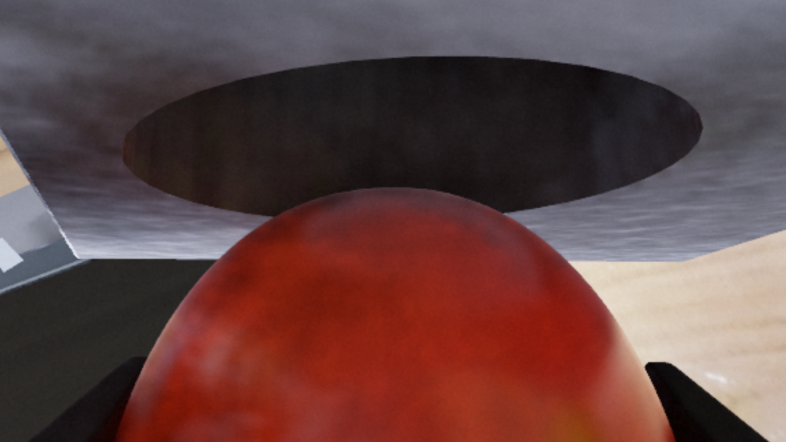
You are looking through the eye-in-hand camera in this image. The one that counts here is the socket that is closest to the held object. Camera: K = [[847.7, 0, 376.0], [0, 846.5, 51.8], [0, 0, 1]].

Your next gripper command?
Tilt the held object's rear end 5° toward the camera, pivoting on its leading end. Shift the held object 3.0 mm right and 2.5 mm toward the camera. Then slide it straight in.

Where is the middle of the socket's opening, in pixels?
(409, 163)

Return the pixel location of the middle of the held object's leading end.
(383, 190)

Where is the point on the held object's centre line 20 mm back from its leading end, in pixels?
(390, 374)

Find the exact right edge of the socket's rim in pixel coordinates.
(689, 153)

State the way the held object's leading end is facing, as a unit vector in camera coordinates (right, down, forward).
[-0.03, -0.95, 0.30]

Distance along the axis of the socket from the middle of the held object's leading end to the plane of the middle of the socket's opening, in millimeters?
2.4 mm

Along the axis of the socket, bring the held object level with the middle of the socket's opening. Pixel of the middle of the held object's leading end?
(383, 170)
